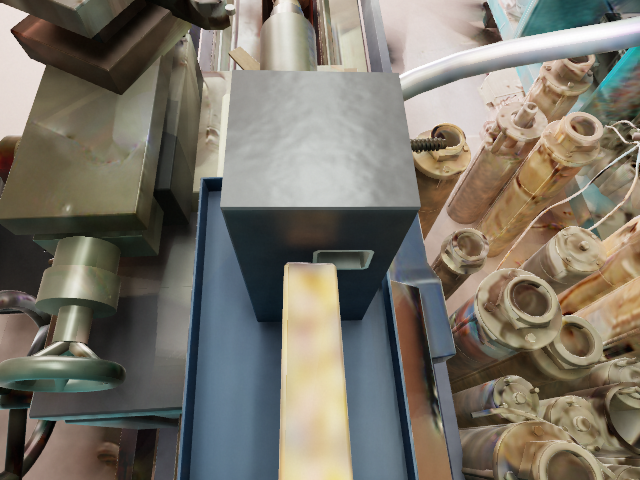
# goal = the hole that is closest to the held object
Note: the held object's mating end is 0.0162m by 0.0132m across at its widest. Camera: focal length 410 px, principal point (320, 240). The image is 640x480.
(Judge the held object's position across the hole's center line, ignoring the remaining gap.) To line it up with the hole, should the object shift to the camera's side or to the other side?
the other side
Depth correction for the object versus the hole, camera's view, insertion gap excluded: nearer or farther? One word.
farther
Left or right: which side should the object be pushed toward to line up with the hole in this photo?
right
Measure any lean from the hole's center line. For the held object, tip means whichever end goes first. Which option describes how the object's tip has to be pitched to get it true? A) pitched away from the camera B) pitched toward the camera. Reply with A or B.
B
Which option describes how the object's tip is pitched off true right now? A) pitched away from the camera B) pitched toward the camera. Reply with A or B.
A
